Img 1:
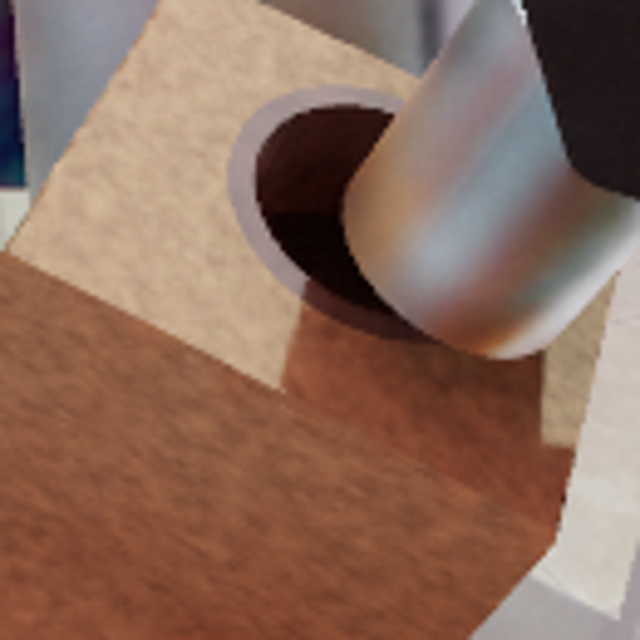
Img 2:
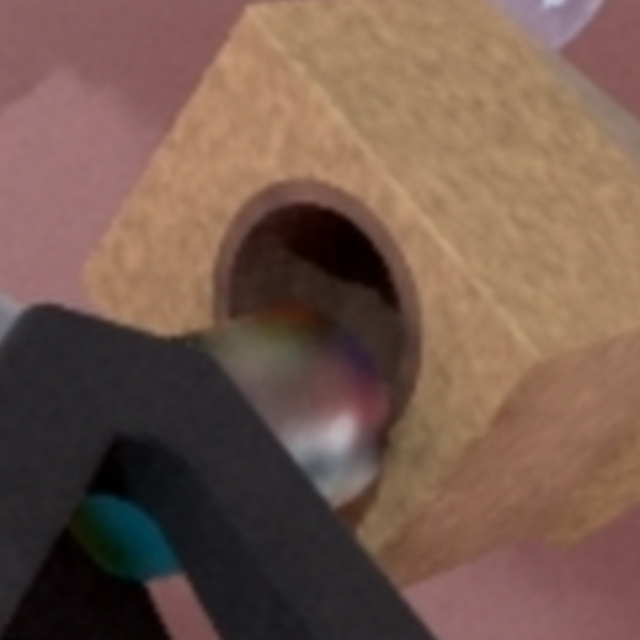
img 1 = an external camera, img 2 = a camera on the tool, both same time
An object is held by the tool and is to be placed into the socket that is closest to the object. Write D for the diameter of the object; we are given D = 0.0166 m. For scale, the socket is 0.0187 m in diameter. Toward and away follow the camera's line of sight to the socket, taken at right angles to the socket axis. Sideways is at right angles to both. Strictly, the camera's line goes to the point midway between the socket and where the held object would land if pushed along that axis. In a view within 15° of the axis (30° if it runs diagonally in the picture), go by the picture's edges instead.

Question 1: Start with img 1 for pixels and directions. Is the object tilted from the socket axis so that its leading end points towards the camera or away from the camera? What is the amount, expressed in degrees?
towards, 6 deg

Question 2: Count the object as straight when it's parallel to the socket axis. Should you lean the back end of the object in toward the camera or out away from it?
toward

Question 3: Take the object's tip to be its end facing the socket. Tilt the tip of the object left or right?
Right

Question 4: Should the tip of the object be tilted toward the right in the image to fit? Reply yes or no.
yes

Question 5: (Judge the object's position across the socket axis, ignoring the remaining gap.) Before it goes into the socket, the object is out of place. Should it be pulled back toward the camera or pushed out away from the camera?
Pushed out

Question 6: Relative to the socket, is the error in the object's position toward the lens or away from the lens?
Toward the lens

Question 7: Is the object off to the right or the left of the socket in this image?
The right
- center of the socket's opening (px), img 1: [381, 205]
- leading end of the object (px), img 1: [455, 252]
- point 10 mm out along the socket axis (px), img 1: [433, 114]
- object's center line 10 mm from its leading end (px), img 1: [531, 156]
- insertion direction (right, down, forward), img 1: [-0.21, 0.69, 0.69]
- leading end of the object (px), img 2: [300, 408]
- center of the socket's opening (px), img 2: [312, 318]
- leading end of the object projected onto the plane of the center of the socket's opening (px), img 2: [327, 400]
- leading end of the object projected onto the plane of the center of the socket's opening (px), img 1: [437, 279]

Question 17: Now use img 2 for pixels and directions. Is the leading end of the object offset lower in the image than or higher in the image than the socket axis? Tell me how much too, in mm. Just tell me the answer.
lower, 6.6 mm

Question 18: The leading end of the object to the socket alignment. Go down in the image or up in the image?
up
